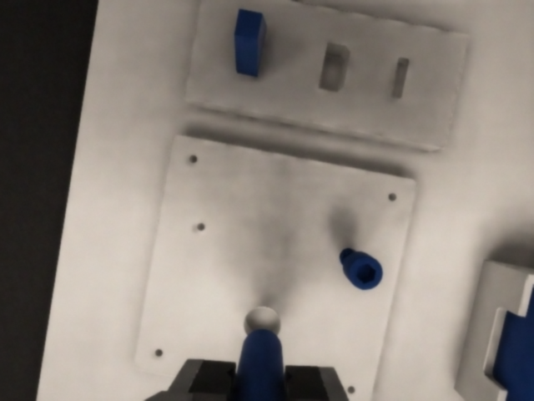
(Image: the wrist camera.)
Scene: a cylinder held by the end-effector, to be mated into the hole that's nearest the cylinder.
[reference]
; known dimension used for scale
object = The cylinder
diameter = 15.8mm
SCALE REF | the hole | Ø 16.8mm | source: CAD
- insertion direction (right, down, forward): [0.01, -0.04, 1.00]
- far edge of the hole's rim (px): (261, 342)
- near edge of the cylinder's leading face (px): (263, 328)
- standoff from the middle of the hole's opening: 14 mm
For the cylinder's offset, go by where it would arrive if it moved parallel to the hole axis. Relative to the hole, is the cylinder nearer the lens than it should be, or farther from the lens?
Farther
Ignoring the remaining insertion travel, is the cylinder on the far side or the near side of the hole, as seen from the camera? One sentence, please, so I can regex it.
It is on the far side.
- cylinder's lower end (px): (262, 349)
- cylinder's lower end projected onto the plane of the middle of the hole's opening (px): (263, 329)
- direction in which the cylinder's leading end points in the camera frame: [0.02, 0.08, 1.00]
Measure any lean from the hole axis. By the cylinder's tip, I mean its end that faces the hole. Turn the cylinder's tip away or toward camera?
toward
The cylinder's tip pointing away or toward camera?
away
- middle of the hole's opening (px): (262, 324)
